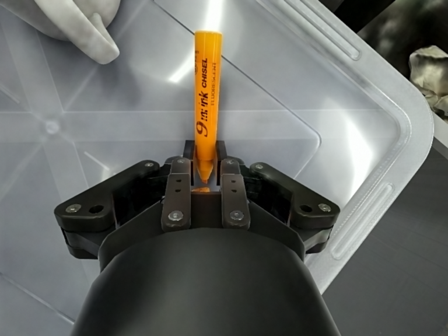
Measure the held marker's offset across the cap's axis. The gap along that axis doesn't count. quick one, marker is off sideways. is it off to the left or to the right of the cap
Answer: to the right
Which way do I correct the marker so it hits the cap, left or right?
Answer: left
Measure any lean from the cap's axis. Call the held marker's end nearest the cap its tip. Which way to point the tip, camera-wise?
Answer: Toward the camera.
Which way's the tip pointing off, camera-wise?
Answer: Away from the camera.
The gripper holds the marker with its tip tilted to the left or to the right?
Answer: The tip is tilted to the left.
